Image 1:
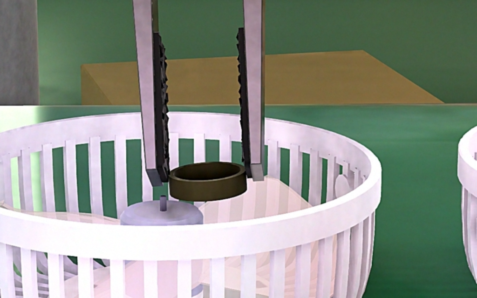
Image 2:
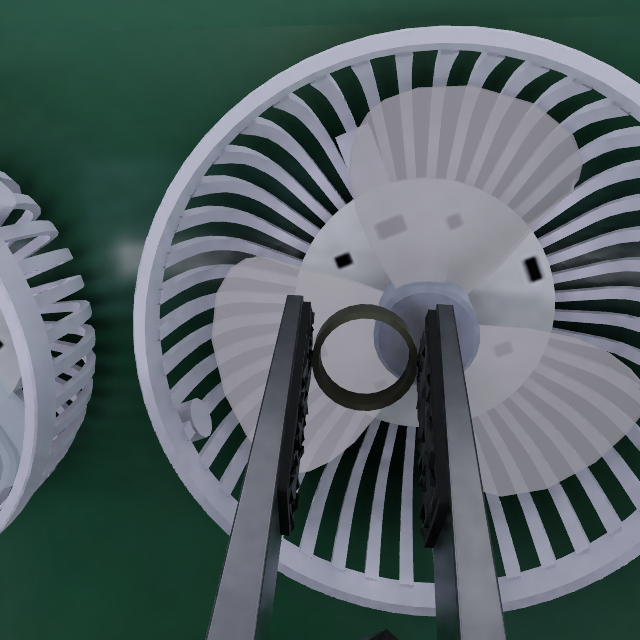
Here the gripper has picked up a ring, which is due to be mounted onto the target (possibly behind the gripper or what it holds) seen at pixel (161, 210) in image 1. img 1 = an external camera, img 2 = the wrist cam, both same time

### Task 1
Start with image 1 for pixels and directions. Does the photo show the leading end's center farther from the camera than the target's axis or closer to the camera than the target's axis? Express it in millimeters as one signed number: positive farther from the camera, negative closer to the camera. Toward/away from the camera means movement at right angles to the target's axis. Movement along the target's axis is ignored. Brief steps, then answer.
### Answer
Image 1: leading end at (208, 191), target at (161, 210)
Image 2: leading end at (364, 352), target at (426, 339)
Let g be the gap along the axis, d the offset away from image 1's camera, and s the offset to the right in image 1
s ≈ 17.2 mm
In image 1 it looks 7.1 mm out along the axis: 0.96 g + 0.29 d = 7.1
In image 2 it looks 2.1 mm out along the axis: 0.31 g + 0.94 d - 0.13 s = 2.1
Solving: g = 6.7 mm, d = 2.4 mm
Final answer: 2.4
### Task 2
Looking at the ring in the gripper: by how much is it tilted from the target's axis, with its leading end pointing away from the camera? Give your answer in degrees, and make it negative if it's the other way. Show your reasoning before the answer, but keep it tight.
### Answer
If it were straight, the ring would be seen about 74° from end-on
It's seen about 75° from end-on
Its back end leans 75 - 74 = 1° farther from the camera, so its leading end points closer to the camera
Final answer: -1
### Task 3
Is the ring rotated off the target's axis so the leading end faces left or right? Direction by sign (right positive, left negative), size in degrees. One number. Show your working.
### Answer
Leading end at (208, 191)
10 mm back along its center line: (206, 164)
If it were straight, that would be at (208, 164)
The difference has a component of 1.7 px left
At about 2.74 px/mm, that's 1.7 / 2.74 = 0.6 mm
Its back end leans asin(0.6 / 10) = 3° that way, so its leading end points right
Final answer: 3
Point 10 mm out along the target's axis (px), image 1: (161, 184)
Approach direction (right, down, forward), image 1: [0.00, 0.97, 0.26]
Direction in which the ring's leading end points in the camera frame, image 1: [0.06, 0.97, 0.24]
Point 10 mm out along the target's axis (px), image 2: (427, 350)
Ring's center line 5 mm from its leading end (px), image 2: (364, 359)
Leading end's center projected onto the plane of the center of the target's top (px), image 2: (366, 345)
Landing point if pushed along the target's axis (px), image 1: (208, 208)
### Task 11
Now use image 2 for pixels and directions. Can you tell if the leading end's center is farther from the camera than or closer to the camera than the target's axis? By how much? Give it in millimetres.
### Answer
2.8 mm farther
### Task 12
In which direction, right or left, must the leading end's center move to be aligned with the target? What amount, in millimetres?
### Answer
17.2 mm right
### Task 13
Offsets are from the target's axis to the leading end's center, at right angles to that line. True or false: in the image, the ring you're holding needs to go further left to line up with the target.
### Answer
False
